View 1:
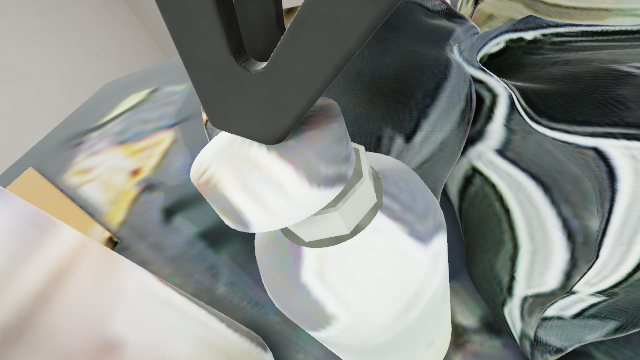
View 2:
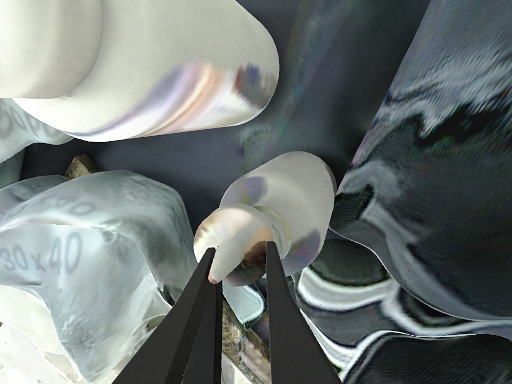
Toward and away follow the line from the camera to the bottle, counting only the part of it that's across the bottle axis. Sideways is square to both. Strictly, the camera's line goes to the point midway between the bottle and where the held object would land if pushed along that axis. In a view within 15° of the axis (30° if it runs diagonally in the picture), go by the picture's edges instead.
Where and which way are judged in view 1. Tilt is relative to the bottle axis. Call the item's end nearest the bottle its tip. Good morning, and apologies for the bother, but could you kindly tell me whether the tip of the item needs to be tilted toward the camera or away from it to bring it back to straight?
Away

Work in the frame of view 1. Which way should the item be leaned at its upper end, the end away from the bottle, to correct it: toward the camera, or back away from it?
Toward the camera

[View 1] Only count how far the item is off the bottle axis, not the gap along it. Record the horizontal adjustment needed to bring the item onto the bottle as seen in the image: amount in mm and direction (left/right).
7.1 mm right

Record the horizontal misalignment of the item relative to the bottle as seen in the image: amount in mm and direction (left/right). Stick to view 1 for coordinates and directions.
7.1 mm left

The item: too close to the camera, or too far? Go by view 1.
Too close

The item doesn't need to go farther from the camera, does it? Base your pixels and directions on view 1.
Yes, it does.

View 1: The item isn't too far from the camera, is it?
No, it isn't.
